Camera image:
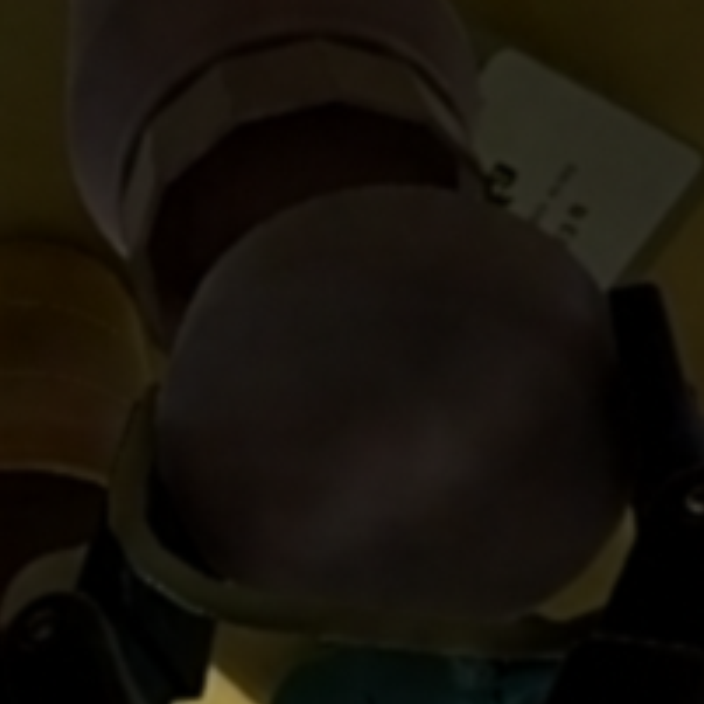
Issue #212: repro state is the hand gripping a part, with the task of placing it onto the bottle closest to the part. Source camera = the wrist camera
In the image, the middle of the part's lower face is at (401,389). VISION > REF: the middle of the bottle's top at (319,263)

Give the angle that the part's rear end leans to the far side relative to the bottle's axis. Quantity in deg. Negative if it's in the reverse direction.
-9
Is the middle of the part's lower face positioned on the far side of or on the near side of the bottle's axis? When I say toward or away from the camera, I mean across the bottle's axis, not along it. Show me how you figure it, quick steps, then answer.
Leading end at (401,389), bottle at (319,263)
Gap along the axis ≈ 21.0 mm
Pushed straight on, it lands at (369,298)
Its miss has a component of 48.8 px to the far side
Scale that way ≈ 5.69 px/mm
Offset = 48.8 / 5.69 = 8.6 mm
Answer: far side
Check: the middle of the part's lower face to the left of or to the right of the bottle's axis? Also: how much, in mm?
right, 5.3 mm
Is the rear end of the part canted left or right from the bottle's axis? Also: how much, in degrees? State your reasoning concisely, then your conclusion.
Leading end at (401,389)
30 mm back along its center line: (390,540)
If it were straight, that would be at (458,555)
The difference has a component of 60.0 px left
At about 8.86 px/mm, that's 60.0 / 8.86 = 6.8 mm
Its rear end leans asin(6.8 / 30) = 13° that way, so its leading end points right
Answer: left, 13°
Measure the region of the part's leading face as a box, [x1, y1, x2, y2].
[178, 183, 627, 557]
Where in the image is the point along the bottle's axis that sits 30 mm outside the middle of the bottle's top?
(360,399)
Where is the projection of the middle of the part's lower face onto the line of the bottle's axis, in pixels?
(346,354)
